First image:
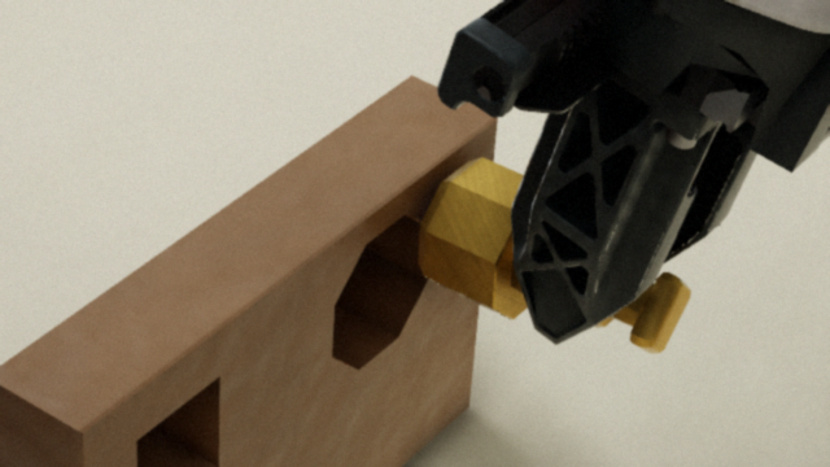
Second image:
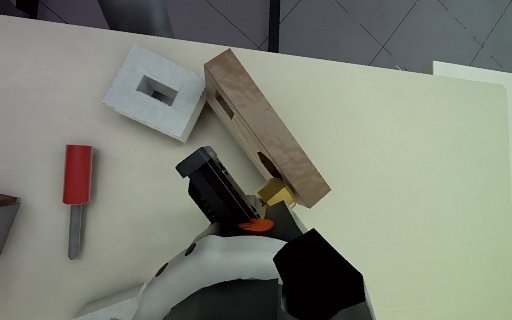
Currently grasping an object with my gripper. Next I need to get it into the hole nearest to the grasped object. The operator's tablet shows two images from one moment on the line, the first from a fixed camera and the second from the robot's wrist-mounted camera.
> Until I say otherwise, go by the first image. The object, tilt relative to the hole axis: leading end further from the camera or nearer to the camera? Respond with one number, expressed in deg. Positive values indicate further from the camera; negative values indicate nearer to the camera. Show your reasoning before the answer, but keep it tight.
Leading end at (451, 217)
50 mm back along its center line: (665, 316)
If it were straight, that would be at (665, 322)
The difference has a component of 2.1 px nearer to the camera
At about 1.81 px/mm, that's 2.1 / 1.81 = 1.2 mm
Its tail end leans asin(1.2 / 50) = 1° that way, so its leading end points further from the camera
So: +1
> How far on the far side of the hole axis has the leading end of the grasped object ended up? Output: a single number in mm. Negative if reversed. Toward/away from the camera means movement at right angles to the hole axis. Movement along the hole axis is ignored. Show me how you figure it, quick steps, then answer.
The first image: leading end at (451, 217), hole at (382, 292)
The second image: leading end at (285, 189), hole at (270, 167)
Let g be the gap along the axis, d the offset away from the first image's camera, and s the offset downward in the first image
s ≈ -19.2 mm
In the first image it looks 5.3 mm out along the axis: 0.9 g + 0.44 d + 0.01 s = 5.3
In the second image it looks 20.0 mm across the axis (down is positive): 0.61 d - 0.79 s = 20.0
Solving: g = 2.2 mm, d = 7.9 mm
So: +7.9
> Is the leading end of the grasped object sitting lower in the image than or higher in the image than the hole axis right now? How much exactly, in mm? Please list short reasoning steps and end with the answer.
Leading end at (451, 217), hole at (382, 292)
Gap along the axis ≈ 2.2 mm
Pushed straight in, it lands at (442, 213)
Its miss has a component of 97.5 px toward the top of the picture
Scale that way ≈ 5.07 px/mm
Offset = 97.5 / 5.07 = 19.2 mm
So: 19.2 mm higher
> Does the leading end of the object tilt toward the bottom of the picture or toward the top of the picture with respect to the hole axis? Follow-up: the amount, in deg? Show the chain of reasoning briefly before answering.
Leading end at (451, 217)
50 mm back along its center line: (665, 316)
If it were straight, that would be at (665, 322)
The difference has a component of 5.4 px toward the top of the picture
At about 5.29 px/mm, that's 5.4 / 5.29 = 1.0 mm
Its tail end leans asin(1.0 / 50) = 1° that way, so its leading end points toward the bottom of the picture
So: 1° down
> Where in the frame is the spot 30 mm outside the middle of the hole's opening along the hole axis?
(508, 357)
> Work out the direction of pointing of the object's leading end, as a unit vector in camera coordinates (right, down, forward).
[-0.80, -0.38, 0.46]
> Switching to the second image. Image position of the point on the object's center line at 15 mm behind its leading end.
(270, 201)
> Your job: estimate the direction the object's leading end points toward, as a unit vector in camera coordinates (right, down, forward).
[0.78, -0.60, 0.21]
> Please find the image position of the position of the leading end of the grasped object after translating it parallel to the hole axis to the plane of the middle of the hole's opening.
(287, 187)
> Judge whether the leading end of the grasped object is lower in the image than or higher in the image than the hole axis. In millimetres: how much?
20.3 mm lower
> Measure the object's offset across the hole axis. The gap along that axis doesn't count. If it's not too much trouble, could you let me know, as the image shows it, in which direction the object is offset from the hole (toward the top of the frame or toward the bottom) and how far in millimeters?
Toward the bottom of the frame, 20.3 mm
